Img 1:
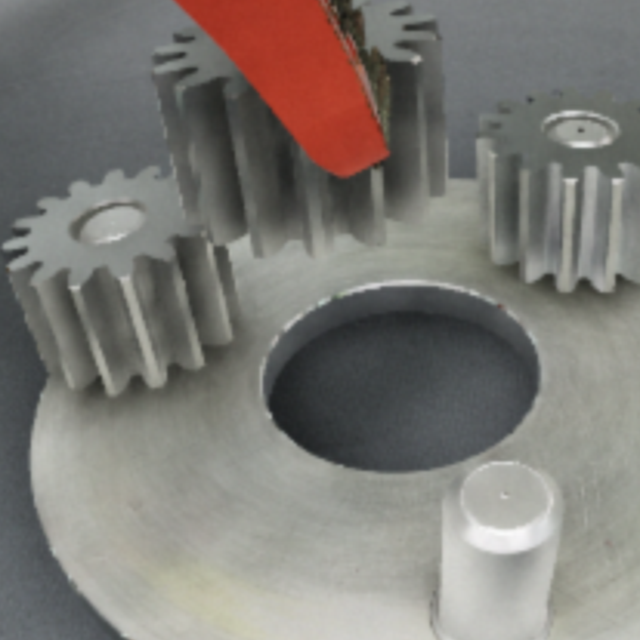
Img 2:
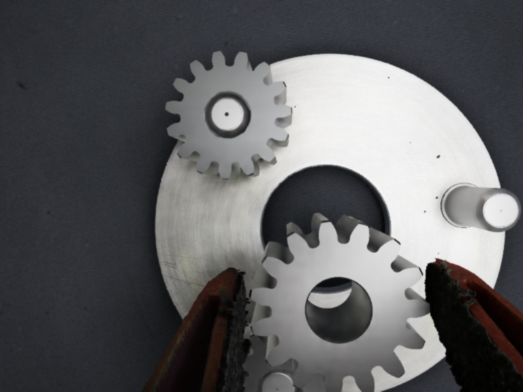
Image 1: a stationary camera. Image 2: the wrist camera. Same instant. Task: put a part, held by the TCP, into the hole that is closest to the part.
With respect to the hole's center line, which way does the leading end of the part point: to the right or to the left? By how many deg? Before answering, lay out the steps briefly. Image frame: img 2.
Leading end at (326, 283)
20 mm back along its center line: (335, 303)
If it were straight, that would be at (335, 304)
The difference has a component of 0.5 px to the right
At about 4.09 px/mm, that's 0.5 / 4.09 = 0.1 mm
Its rear end leans asin(0.1 / 20) = 0° that way
Answer: 0°

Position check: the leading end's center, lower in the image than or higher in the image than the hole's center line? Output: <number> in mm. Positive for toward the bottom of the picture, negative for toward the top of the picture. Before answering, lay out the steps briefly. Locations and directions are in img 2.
Leading end at (326, 283), hole at (324, 229)
Gap along the axis ≈ 36.7 mm
Pushed straight in, it lands at (316, 257)
Its miss has a component of 28.4 px toward the bottom of the picture
Scale that way ≈ 2.51 px/mm
Offset = 28.4 / 2.51 = 11.3 mm
Answer: +11.3

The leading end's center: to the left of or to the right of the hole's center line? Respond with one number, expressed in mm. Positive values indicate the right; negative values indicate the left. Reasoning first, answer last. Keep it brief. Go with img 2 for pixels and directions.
Leading end at (326, 283), hole at (324, 229)
Gap along the axis ≈ 36.7 mm
Pushed straight in, it lands at (316, 257)
Its miss has a component of 7.8 px to the left
Scale that way ≈ 2.55 px/mm
Offset = 7.8 / 2.55 = 3.1 mm
Answer: -3.1

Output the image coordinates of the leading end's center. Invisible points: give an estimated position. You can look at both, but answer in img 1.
(314, 185)

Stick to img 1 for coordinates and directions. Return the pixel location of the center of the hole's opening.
(400, 365)

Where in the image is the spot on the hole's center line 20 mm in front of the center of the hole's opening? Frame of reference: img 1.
(394, 275)

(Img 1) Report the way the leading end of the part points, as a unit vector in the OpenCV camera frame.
[0.19, 0.78, 0.60]

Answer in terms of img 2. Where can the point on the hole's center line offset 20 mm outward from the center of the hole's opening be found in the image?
(330, 237)

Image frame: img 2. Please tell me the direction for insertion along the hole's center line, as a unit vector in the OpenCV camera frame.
[0.07, -0.04, 1.00]

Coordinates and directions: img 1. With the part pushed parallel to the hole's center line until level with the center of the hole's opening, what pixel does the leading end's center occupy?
(338, 359)

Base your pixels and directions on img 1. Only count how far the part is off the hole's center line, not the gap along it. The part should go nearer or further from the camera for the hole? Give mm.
Nearer, 3.3 mm.

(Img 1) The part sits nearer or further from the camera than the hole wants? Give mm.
Further, 3.3 mm.

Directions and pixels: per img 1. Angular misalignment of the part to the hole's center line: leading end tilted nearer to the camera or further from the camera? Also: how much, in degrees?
0°
